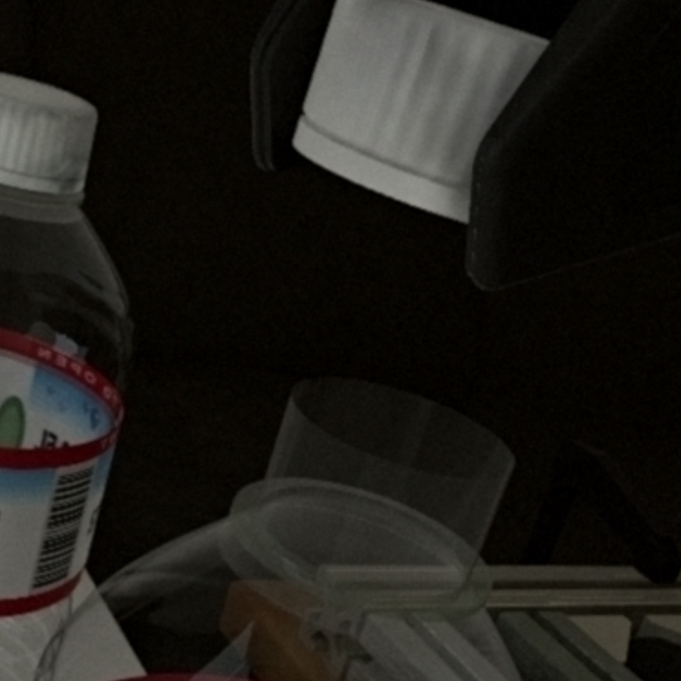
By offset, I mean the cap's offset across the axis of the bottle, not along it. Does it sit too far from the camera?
No.

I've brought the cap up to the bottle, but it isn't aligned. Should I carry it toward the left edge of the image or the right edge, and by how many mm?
The right edge, 4.3 mm

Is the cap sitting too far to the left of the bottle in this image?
Yes
